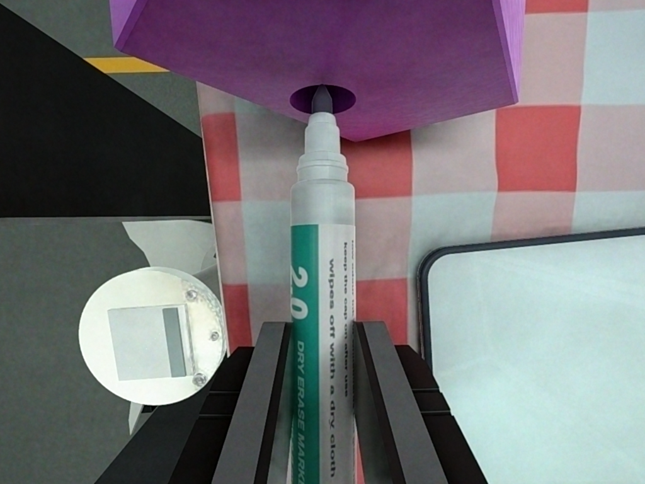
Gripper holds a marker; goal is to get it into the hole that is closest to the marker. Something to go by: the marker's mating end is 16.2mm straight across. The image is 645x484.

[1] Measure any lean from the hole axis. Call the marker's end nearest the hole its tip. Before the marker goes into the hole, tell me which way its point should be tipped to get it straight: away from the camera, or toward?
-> Toward
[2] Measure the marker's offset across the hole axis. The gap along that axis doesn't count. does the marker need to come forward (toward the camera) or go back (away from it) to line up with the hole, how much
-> back, 12.9 mm
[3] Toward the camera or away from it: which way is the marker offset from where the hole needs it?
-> Toward
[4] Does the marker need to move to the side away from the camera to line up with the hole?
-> Yes
